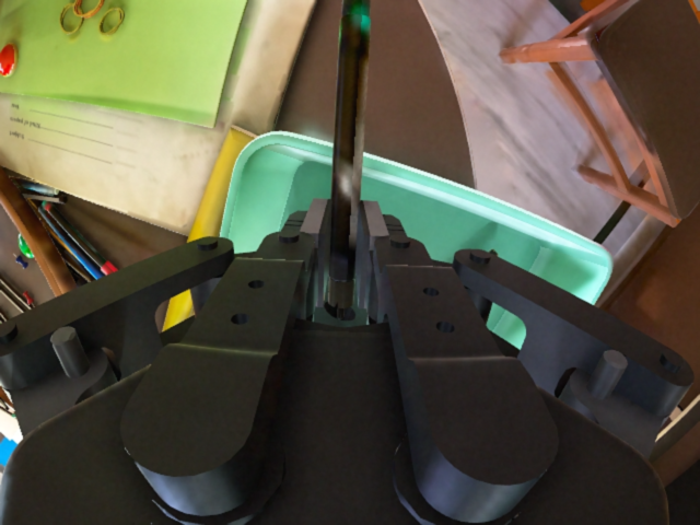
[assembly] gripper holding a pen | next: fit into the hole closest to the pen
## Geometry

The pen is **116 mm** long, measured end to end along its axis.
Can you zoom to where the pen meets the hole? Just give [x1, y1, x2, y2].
[260, 230, 420, 390]
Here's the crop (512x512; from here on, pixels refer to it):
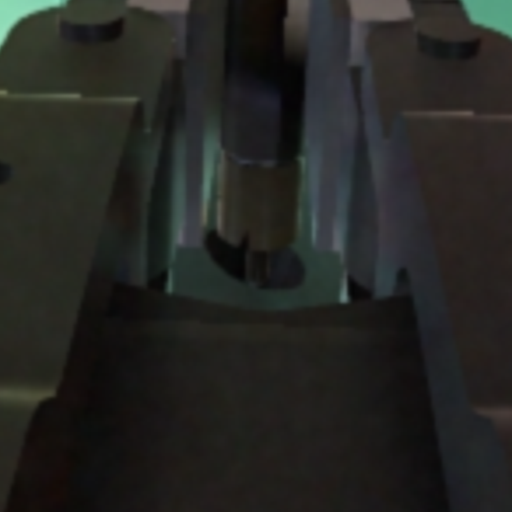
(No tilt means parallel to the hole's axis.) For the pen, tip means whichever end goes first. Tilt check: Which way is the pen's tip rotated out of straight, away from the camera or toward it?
The tip is rotated 3° toward the camera.
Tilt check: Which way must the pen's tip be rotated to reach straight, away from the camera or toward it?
The tip must be rotated 3° away from the camera.
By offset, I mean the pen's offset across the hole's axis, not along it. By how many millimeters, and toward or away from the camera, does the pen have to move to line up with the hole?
7 mm away from the camera.
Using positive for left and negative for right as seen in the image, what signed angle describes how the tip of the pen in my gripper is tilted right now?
-16°
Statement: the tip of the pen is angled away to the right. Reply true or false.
true
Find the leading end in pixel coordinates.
[256, 285]
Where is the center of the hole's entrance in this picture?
[255, 257]
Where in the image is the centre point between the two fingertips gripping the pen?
[268, 11]
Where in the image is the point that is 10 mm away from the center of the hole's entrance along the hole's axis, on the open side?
[280, 193]
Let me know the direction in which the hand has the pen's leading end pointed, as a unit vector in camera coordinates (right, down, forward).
[-0.05, 0.93, 0.36]
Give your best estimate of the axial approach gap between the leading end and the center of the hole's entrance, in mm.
1
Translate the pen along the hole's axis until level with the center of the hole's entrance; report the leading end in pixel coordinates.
[254, 289]
